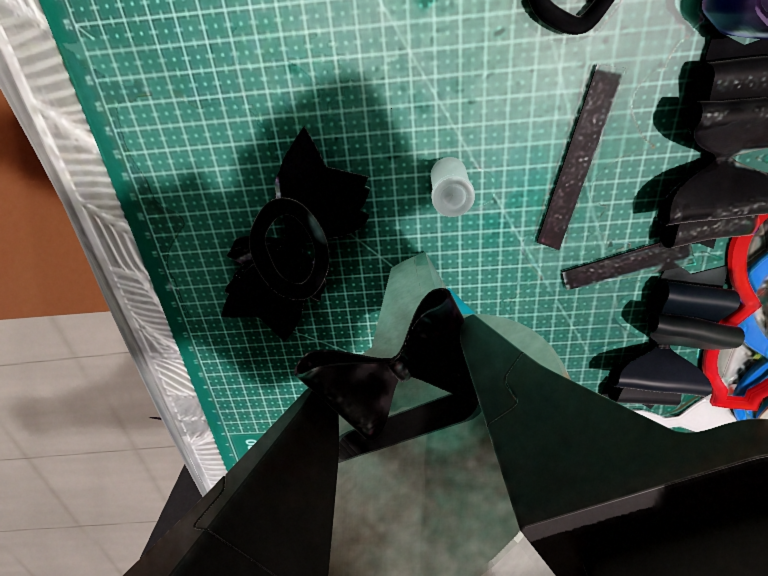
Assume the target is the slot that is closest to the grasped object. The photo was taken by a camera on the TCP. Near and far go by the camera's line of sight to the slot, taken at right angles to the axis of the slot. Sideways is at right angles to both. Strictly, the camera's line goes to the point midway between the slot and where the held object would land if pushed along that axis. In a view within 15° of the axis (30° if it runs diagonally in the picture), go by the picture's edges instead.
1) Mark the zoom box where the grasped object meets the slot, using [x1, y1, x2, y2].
[250, 196, 630, 576]
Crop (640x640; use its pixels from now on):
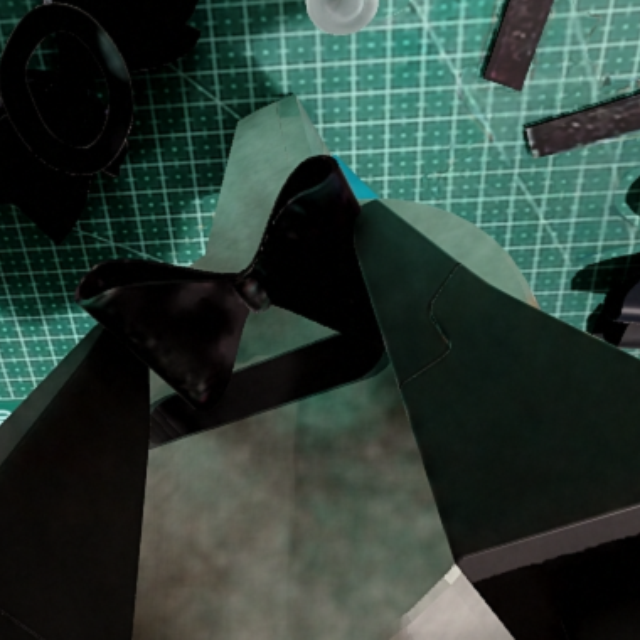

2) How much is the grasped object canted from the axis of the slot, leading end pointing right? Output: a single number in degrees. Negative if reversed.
1

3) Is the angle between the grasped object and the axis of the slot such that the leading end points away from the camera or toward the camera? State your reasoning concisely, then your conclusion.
If it were straight, the grasped object would be seen about 49° from end-on
It's seen about 47° from end-on
Its back end leans 49 - 47 = 2° toward the camera, so its leading end points away from the camera
Answer: away

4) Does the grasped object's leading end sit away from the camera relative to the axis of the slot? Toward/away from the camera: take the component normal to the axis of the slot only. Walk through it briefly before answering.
Leading end at x=298, y=360, slot at x=258, y=387
Gap along the axis ≈ 3.1 mm
Pushed straight in, it lands at x=306, y=371
Its miss has a component of 17.6 px toward the camera
Scale that way ≈ 3.83 px/mm
Offset = 17.6 / 3.83 = 4.6 mm
Answer: no

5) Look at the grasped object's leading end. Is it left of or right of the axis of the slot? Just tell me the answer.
right

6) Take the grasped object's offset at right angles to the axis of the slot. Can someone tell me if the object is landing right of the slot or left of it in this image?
It's landing right of it.

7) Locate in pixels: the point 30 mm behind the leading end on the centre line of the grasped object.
x=209, y=245

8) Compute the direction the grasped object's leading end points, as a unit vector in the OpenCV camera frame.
[0.50, 0.72, 0.47]

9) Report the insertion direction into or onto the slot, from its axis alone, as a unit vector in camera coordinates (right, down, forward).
[0.50, 0.75, 0.43]

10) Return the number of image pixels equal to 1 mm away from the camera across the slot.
3.7

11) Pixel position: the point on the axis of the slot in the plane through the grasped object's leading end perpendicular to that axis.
x=250, y=377
